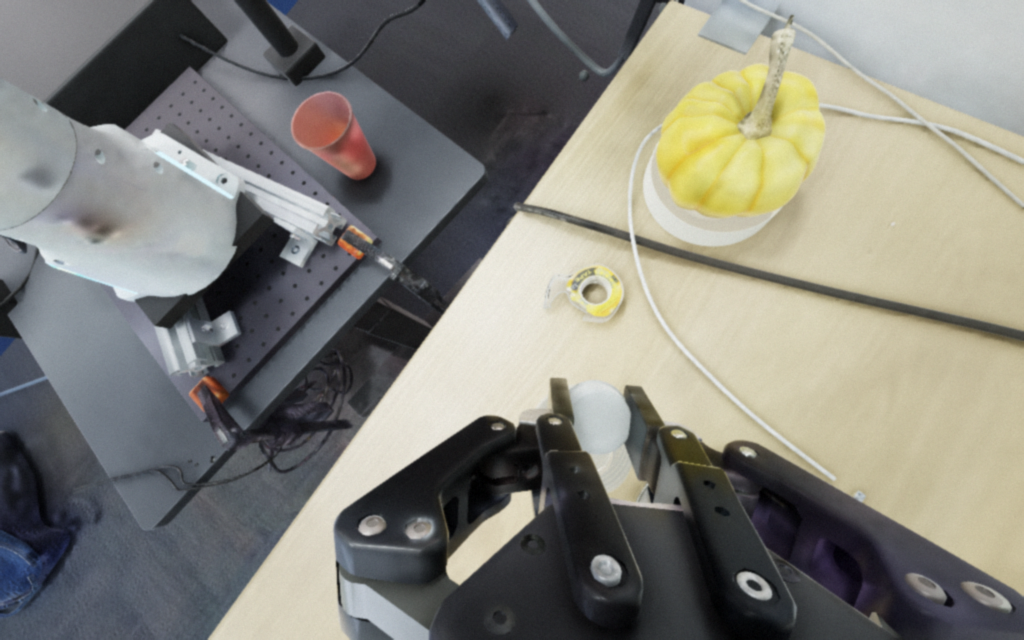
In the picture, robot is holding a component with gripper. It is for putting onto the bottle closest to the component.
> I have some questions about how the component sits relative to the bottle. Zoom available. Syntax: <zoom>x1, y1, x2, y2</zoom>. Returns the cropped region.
<zoom>490, 290, 730, 530</zoom>
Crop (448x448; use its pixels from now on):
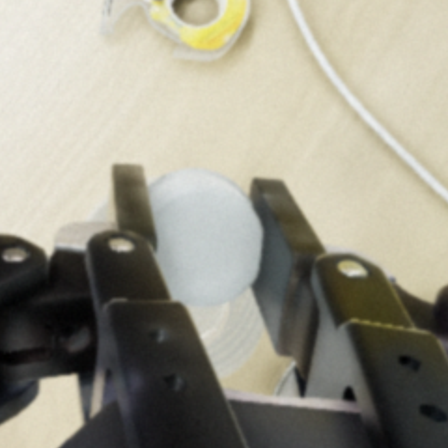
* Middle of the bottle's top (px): [176, 295]
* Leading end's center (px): [193, 230]
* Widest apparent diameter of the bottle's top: 104 px
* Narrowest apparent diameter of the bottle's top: 97 px
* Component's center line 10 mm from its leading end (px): [200, 244]
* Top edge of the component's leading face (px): [193, 167]
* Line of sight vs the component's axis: 19°
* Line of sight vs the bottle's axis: 8°

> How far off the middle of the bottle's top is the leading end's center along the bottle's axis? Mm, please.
Can't tell exactly when looking along the axis: about 10 to 30 mm. A side view would help.
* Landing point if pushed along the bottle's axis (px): [187, 226]
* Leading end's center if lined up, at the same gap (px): [181, 308]

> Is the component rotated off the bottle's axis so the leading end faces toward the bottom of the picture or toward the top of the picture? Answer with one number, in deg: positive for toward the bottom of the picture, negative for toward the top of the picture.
-14

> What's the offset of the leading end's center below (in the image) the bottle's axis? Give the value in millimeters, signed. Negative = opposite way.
-17

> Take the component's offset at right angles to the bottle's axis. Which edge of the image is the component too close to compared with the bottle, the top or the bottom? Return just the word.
top

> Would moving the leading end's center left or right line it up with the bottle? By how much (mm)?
Left, 4 mm

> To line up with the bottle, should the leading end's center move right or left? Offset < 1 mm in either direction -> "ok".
Left
